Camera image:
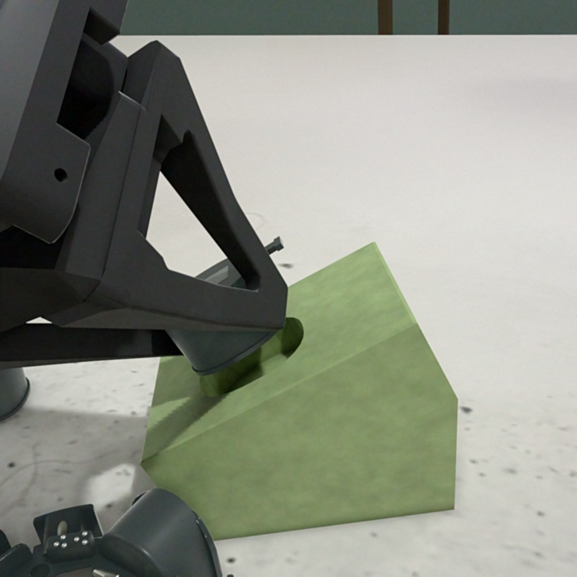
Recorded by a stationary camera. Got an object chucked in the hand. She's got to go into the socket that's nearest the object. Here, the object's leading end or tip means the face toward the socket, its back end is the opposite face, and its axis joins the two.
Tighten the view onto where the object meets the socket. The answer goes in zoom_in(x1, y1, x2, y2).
zoom_in(170, 240, 350, 420)
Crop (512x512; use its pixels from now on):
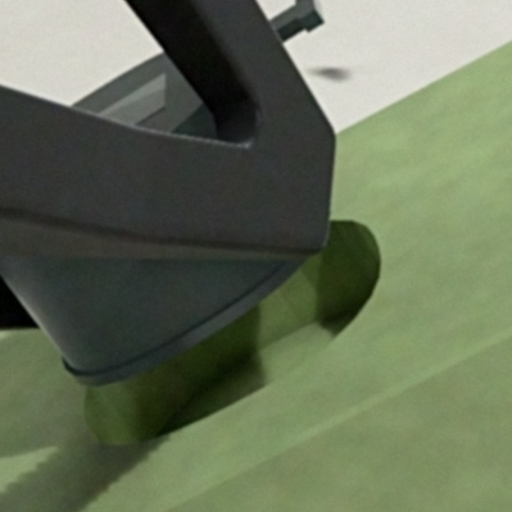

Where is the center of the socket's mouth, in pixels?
(230, 327)

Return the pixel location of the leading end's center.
(199, 281)

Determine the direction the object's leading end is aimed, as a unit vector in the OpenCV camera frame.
[0.52, 0.78, 0.35]

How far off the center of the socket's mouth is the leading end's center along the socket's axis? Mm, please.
7 mm

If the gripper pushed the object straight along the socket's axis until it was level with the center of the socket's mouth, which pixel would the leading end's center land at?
(230, 328)

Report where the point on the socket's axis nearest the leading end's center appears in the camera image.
(199, 281)

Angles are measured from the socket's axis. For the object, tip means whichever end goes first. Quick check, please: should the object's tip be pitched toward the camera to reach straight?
No

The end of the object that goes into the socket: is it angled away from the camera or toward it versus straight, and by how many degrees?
Toward the camera, 2°

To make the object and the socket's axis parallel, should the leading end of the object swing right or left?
left

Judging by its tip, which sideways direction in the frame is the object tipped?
Right
